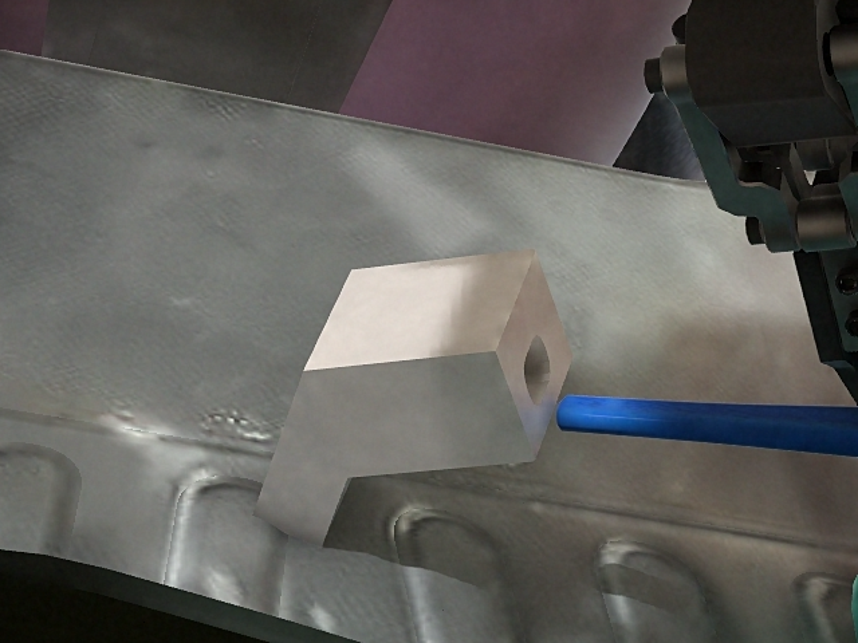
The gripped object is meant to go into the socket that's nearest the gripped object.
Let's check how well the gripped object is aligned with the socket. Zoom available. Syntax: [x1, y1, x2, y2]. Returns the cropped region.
[520, 300, 770, 550]
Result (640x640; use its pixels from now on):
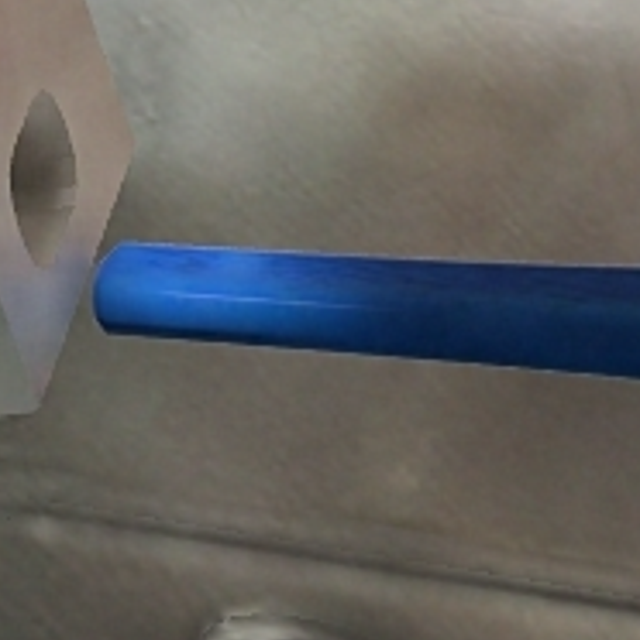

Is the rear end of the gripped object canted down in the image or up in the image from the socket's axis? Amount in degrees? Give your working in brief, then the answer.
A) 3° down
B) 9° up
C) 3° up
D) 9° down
Leading end at (98, 287)
30 mm back along its center line: (455, 308)
If it were straight, that would be at (442, 255)
The difference has a component of 54.5 px down in the image
At about 12.2 px/mm, that's 54.5 / 12.2 = 4.5 mm
Its rear end leans asin(4.5 / 30) = 9° that way, so its leading end points up in the image
Answer: D

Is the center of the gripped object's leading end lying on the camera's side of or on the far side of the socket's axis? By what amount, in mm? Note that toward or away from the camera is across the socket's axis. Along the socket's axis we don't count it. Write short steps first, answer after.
Leading end at (98, 287), socket at (43, 179)
Gap along the axis ≈ 0.6 mm
Pushed straight in, it lands at (91, 288)
Its miss has a component of 36.4 px away from the camera
Scale that way ≈ 4.28 px/mm
Offset = 36.4 / 4.28 = 8.5 mm
Answer: 8.5 mm to the far side

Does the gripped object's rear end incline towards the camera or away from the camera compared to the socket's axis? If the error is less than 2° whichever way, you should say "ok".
away

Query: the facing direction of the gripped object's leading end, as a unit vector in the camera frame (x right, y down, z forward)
[-0.96, -0.05, 0.27]

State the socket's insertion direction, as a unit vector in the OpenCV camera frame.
[-0.92, 0.10, 0.39]

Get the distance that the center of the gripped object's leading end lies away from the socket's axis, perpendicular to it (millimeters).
12.7
